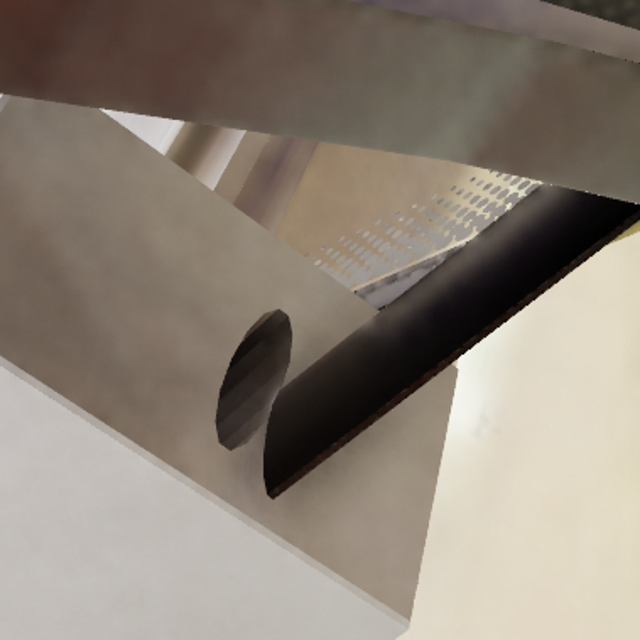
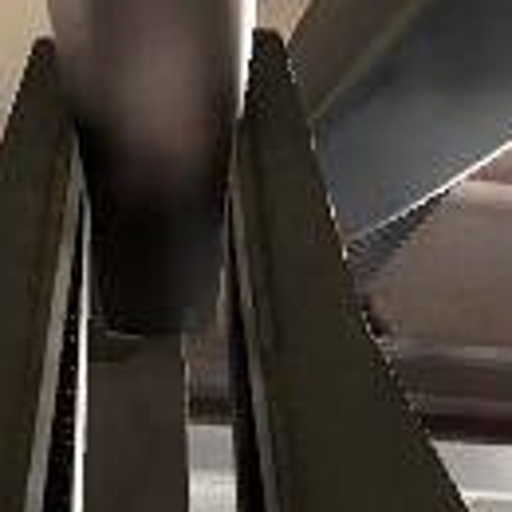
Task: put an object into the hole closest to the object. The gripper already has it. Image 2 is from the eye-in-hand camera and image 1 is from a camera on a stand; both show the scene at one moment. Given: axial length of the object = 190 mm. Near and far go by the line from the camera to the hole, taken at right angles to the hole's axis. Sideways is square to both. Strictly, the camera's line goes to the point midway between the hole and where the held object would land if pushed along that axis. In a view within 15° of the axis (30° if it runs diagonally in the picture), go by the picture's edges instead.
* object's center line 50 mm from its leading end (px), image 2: (156, 184)
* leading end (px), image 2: (160, 326)
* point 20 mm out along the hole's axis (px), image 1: (396, 251)
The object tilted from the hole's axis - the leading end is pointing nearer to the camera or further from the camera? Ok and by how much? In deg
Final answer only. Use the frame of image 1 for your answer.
nearer, 16°
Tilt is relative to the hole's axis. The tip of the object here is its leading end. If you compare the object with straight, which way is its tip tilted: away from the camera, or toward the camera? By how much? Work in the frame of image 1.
Toward the camera, 16 degrees
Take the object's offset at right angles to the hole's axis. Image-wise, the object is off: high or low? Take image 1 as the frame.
Low
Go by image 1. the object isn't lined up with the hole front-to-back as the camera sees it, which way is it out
forward, toward the camera
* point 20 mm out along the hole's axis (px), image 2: (117, 320)
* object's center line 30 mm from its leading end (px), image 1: (559, 222)
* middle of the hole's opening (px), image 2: (92, 343)
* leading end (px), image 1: (279, 439)
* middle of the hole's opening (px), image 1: (255, 376)
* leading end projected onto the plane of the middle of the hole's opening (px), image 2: (154, 331)
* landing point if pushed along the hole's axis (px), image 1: (247, 466)
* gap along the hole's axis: 5 mm
